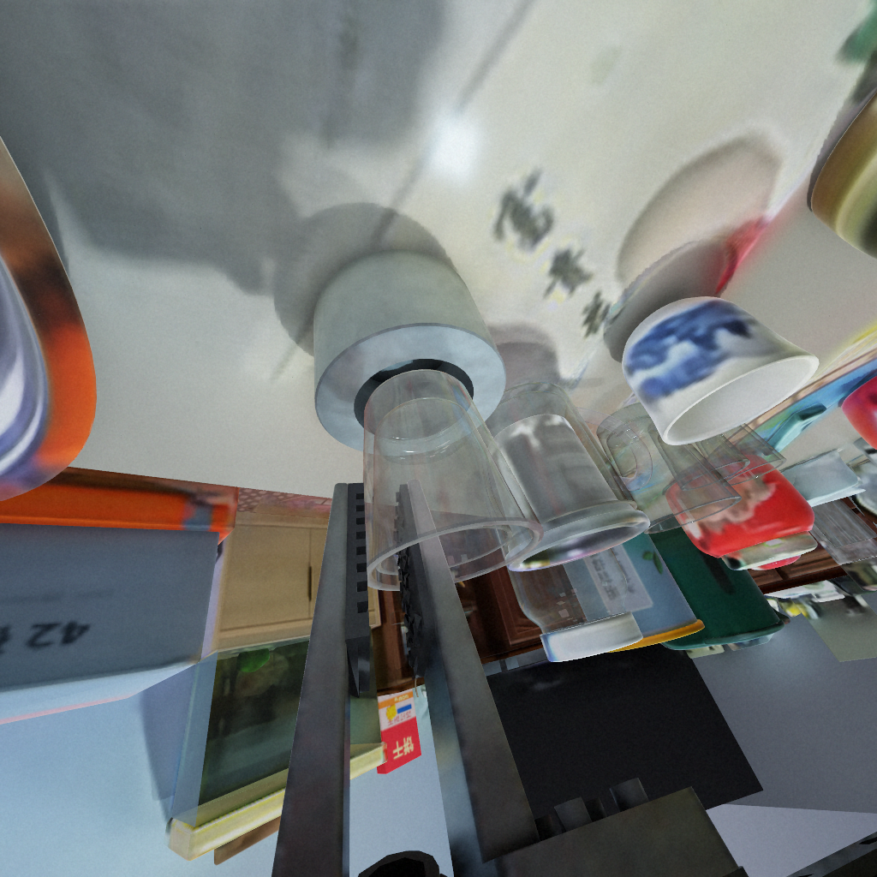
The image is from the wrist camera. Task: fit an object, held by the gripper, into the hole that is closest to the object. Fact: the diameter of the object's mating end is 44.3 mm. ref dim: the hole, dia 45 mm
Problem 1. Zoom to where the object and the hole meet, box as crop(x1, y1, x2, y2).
crop(190, 310, 540, 660)
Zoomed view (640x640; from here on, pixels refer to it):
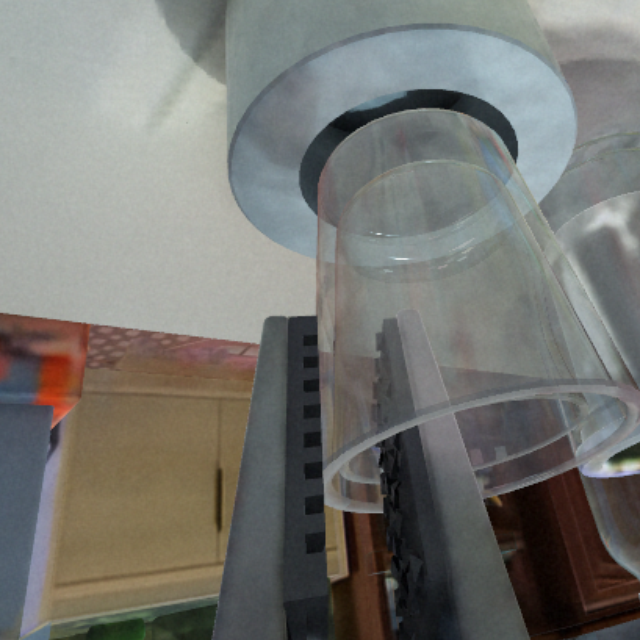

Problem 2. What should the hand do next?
Swing the object's tail end 3° further from the camera, pivoting on its leading end. Move the object 1.8 mm further from the camera. Then guide it straight in.

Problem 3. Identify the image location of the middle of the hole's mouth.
[412, 174]

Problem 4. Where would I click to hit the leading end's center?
[415, 179]

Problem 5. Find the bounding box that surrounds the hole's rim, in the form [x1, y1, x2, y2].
[299, 89, 518, 237]

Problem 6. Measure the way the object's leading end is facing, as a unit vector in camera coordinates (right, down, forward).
[-0.22, -0.78, 0.59]

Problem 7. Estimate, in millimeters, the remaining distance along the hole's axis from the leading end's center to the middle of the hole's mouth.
3.1 mm

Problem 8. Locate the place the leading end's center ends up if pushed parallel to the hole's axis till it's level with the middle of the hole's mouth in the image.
[412, 168]

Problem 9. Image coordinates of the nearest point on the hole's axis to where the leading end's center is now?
[415, 185]

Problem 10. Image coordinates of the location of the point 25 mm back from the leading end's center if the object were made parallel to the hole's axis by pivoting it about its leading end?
[441, 287]

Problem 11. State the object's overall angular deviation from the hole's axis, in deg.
3°
